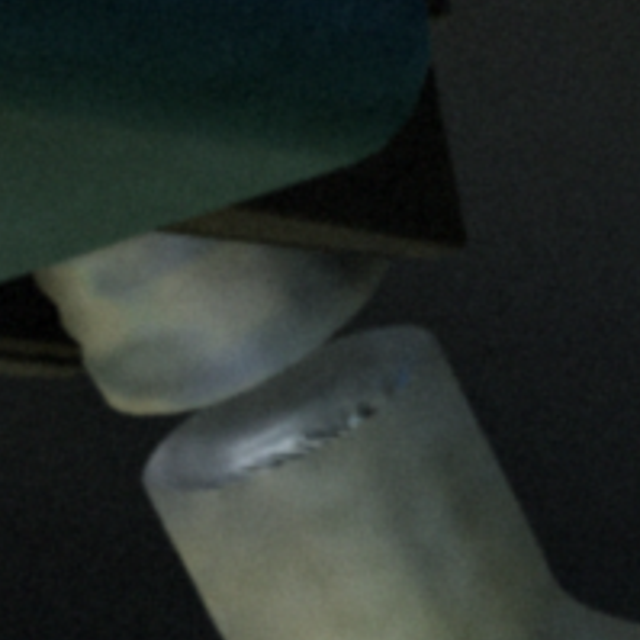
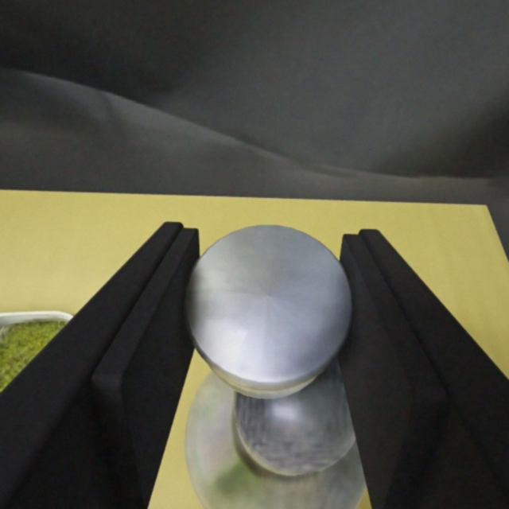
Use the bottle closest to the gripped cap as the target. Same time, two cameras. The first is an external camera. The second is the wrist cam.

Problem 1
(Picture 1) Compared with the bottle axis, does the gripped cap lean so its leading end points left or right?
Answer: Right

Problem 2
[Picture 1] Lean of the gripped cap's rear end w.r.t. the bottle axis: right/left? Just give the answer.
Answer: Left

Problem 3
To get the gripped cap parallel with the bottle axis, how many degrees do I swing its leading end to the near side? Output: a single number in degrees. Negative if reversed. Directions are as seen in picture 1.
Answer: +5.0

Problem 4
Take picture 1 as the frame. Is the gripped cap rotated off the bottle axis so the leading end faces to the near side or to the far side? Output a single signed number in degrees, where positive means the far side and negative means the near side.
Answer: +5.0

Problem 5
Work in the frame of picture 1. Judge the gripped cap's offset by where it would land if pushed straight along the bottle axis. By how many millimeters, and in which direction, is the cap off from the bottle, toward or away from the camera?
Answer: 15.2 mm away from the camera

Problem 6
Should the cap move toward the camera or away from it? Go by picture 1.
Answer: toward
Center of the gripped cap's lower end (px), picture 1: [256, 318]
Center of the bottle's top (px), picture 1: [288, 411]
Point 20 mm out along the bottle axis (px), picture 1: [182, 203]
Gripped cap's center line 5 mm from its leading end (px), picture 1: [227, 271]
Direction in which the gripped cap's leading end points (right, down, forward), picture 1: [0.49, 0.77, 0.40]
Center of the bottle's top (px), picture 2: [297, 398]
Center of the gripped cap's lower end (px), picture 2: [266, 329]
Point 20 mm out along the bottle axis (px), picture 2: [311, 374]
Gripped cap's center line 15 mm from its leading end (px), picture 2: [267, 309]
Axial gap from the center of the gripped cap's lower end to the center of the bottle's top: 3.8 mm
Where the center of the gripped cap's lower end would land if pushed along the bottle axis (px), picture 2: [265, 335]
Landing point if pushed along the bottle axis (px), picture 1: [276, 357]
